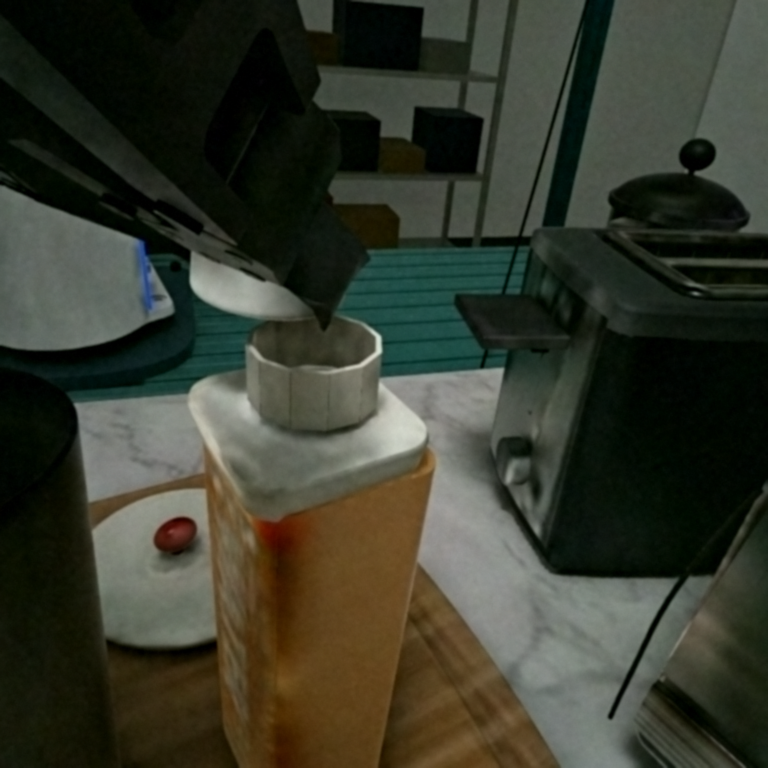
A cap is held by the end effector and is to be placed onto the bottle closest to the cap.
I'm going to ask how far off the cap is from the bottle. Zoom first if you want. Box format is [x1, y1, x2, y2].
[110, 140, 520, 550]
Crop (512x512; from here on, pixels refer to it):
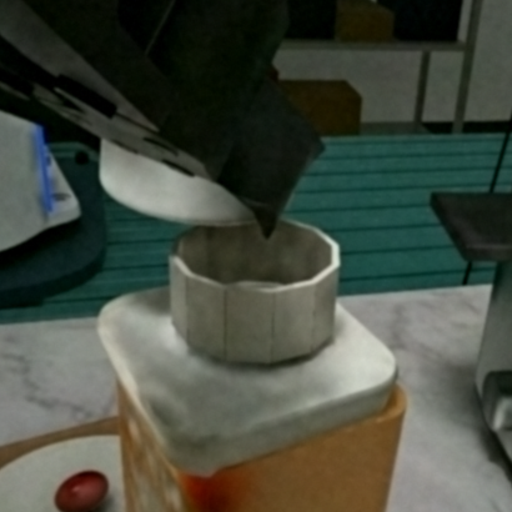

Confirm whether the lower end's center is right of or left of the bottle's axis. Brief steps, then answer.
Lower end at [198, 188], bottle at [256, 250]
Gap along the axis ≈ 8.2 mm
Pushed straight on, it lands at [199, 222]
Its miss has a component of 57.1 px left
Scale that way ≈ 4.52 px/mm
Offset = 57.1 / 4.52 = 12.6 mm
Answer: Left

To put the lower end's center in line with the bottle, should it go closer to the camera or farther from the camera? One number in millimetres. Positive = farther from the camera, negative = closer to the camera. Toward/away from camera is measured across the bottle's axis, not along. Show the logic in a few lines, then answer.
Lower end at [198, 188], bottle at [256, 250]
Gap along the axis ≈ 8.2 mm
Pushed straight on, it lands at [199, 222]
Its miss has a component of 27.0 px farther from the camera
Scale that way ≈ 1.95 px/mm
Offset = 27.0 / 1.95 = 13.8 mm
Answer: -13.8

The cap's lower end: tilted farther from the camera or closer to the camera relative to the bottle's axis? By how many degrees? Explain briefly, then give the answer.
If it were straight, the cap would be seen about 68° from end-on
It's seen about 69° from end-on
Its back end leans 69 - 68 = 1° farther from the camera, so its lower end points closer to the camera
Answer: 1 deg closer
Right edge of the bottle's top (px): [340, 251]
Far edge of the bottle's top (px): [253, 214]
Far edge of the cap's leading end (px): [201, 157]
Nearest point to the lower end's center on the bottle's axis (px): [257, 215]
